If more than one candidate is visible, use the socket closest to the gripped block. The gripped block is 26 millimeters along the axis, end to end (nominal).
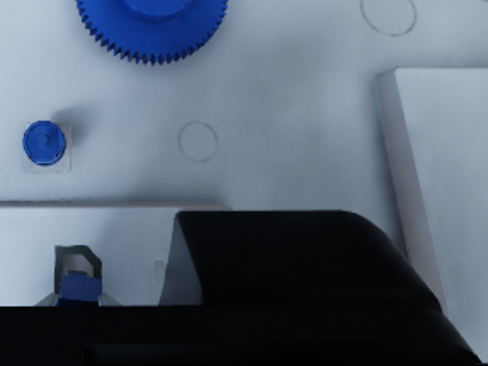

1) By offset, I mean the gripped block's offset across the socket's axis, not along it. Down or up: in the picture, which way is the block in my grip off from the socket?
down
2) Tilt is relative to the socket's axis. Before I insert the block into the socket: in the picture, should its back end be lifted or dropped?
Lifted
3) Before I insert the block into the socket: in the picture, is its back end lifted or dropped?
Dropped
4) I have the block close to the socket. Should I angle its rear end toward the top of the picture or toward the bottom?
Top
